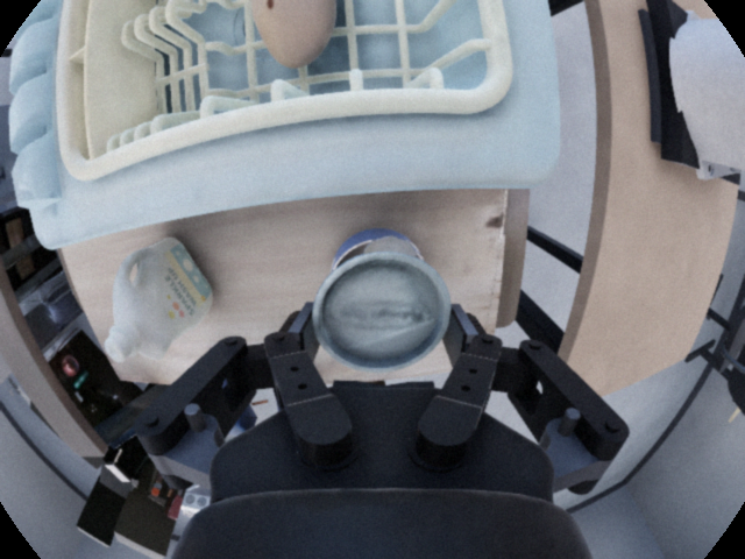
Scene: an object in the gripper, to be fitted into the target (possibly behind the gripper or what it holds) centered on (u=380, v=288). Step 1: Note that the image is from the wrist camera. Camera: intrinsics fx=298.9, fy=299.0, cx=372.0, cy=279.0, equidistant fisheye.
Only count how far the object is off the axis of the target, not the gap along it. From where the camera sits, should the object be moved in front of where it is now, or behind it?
behind
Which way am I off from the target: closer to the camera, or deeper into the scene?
Closer to the camera.
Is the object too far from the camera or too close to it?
Too close to the camera, by 5.4 mm.
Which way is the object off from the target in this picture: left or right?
left
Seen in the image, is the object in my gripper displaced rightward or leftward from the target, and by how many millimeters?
Leftward, 1.9 mm
